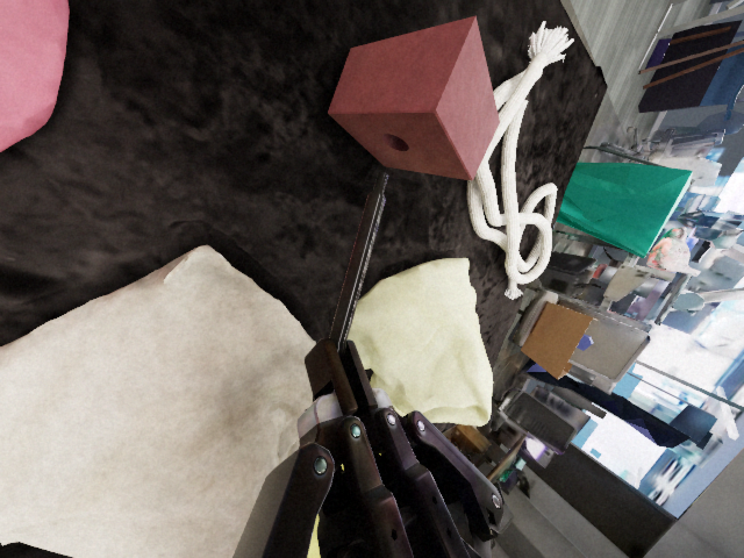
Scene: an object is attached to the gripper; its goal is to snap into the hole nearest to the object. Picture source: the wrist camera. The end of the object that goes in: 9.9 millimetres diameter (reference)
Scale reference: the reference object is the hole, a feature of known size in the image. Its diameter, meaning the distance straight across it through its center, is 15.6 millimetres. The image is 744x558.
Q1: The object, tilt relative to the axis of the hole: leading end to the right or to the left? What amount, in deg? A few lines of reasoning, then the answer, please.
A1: Leading end at [383, 174]
50 mm back along its center line: [358, 263]
If it were straight, that would be at [348, 259]
The difference has a component of 10.8 px to the right
At about 1.81 px/mm, that's 10.8 / 1.81 = 6.0 mm
Its back end leans asin(6.0 / 50) = 7° that way, so its leading end points to the left
Answer: 7° left
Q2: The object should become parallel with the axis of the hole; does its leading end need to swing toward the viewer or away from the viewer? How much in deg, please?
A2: 10° toward
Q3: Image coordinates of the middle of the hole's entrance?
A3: [395, 142]
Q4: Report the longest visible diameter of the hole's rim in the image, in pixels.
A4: 30
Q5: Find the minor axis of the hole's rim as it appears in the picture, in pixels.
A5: 12
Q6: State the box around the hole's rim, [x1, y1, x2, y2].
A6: [381, 133, 408, 151]
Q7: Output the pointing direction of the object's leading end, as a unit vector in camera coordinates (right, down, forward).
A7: [0.26, -0.96, 0.01]
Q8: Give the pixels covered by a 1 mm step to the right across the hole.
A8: 1.9
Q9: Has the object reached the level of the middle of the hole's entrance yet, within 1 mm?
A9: no
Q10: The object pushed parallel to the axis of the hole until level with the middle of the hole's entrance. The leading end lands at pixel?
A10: [396, 142]
